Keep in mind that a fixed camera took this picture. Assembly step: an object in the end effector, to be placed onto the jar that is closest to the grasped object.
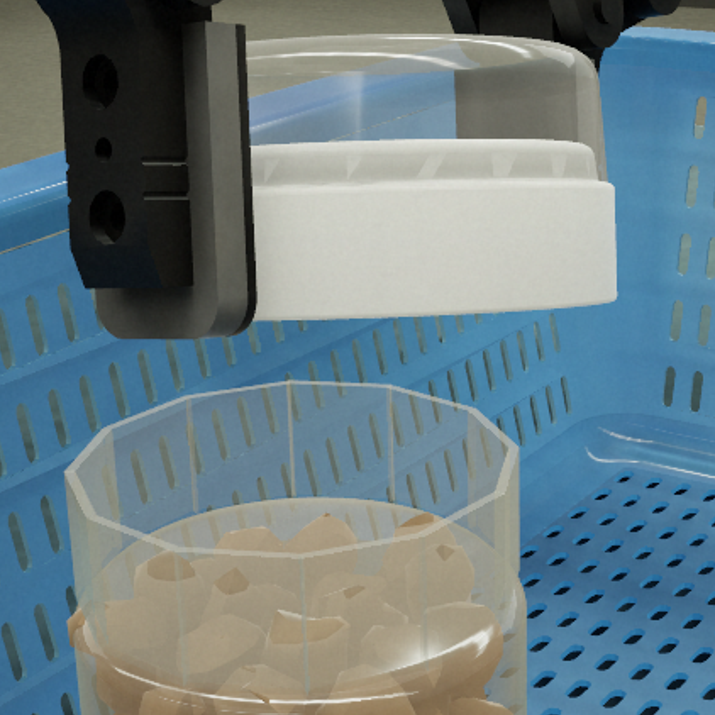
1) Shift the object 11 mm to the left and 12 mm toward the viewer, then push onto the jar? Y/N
No. Swing the object's tail end 16.0° toward the viewer, pivoting on its lower end. Then make that move, and guide it straight on.
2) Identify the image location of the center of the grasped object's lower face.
[371, 307]
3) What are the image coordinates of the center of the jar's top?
[294, 458]
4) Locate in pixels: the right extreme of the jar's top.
[518, 449]
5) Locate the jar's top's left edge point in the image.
[66, 468]
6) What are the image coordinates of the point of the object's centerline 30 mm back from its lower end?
[363, 91]
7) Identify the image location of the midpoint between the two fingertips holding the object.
[374, 317]
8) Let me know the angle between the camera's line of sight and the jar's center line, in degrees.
67.2°
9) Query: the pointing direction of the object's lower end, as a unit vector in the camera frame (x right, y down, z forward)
[0.03, 1.00, 0.08]
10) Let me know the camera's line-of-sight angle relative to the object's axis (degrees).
87.9°
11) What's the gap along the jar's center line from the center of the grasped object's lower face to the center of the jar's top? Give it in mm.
17 mm
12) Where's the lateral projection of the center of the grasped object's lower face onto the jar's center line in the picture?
[288, 339]
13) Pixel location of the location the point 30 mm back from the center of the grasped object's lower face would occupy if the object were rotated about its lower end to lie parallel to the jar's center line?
[364, 95]
